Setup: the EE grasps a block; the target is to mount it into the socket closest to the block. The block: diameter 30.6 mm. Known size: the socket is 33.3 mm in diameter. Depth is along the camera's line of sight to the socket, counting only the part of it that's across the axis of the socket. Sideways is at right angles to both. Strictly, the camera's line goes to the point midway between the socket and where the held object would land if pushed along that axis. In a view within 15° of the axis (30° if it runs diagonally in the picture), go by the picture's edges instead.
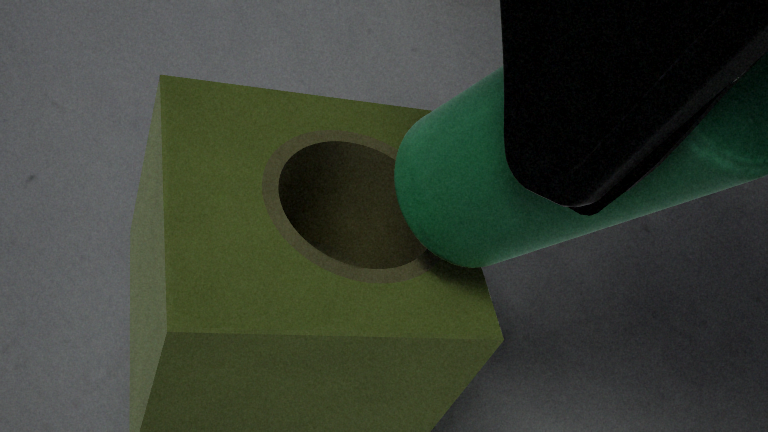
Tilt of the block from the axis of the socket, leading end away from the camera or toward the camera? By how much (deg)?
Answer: Away, 17.8°
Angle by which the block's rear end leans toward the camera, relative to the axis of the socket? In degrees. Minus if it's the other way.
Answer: 17.8
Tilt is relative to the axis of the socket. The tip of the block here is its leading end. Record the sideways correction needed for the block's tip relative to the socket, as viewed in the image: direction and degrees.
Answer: Right, 19.0°
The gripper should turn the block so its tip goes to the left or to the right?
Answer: So the tip goes to the right.
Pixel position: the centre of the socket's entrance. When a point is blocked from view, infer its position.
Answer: [358, 201]
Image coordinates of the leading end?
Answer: [459, 189]
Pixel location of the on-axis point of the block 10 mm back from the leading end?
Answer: [491, 174]
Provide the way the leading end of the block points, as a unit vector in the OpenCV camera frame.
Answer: [-0.49, 0.24, 0.84]
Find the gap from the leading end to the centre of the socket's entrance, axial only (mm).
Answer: 13.9 mm
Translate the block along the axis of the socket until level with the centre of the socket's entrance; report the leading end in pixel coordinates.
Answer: [432, 235]
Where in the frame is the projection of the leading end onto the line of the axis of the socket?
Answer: [381, 153]
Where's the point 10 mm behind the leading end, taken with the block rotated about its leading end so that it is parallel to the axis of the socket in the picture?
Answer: [481, 153]
